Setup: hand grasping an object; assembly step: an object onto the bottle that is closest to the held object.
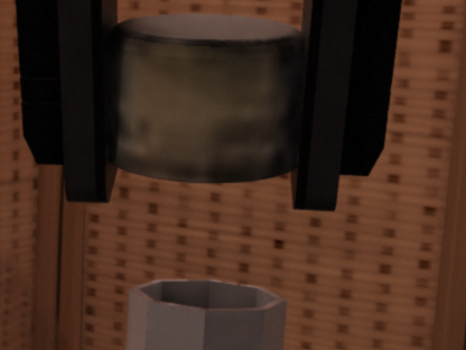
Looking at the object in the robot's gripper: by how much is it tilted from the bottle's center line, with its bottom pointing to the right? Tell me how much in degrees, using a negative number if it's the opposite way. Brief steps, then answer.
Bottom at (203, 156)
20 mm back along its center line: (207, 34)
If it were straight, that would be at (211, 33)
The difference has a component of 3.7 px to the left
At about 6.21 px/mm, that's 3.7 / 6.21 = 0.6 mm
Its tail end leans asin(0.6 / 20) = 2° that way, so its bottom points to the right
Answer: 2
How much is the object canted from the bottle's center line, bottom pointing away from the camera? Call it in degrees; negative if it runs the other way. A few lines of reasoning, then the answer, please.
If it were straight, the object would be seen about 85° from end-on
It's seen about 75° from end-on
Its tail end leans 85 - 75 = 10° nearer to the camera, so its bottom points further from the camera
Answer: 10
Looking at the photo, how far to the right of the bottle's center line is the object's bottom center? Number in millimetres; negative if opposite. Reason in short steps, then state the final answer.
Bottom at (203, 156), bottle at (207, 293)
Gap along the axis ≈ 22.9 mm
Pushed straight on, it lands at (195, 292)
Its miss has a component of 12.5 px to the left
Scale that way ≈ 5.94 px/mm
Offset = 12.5 / 5.94 = 2.1 mm
Answer: -2.1
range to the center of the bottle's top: 20.0 cm
